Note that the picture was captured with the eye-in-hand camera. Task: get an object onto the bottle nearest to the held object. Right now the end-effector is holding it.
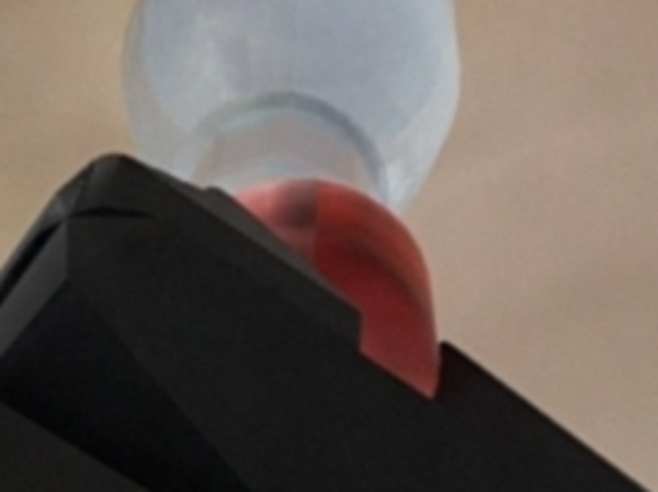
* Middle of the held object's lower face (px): [300, 302]
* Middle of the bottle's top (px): [273, 241]
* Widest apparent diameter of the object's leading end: 263 px
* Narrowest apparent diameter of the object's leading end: 234 px
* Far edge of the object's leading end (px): [293, 414]
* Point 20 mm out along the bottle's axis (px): [268, 315]
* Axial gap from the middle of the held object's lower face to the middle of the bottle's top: 2.28 cm
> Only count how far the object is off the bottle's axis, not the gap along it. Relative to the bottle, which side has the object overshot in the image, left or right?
Right
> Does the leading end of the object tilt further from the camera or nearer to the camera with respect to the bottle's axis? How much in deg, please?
0°
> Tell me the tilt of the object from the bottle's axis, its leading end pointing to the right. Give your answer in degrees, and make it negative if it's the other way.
0
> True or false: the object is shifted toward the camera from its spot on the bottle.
True
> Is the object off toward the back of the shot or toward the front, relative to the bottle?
Toward the front
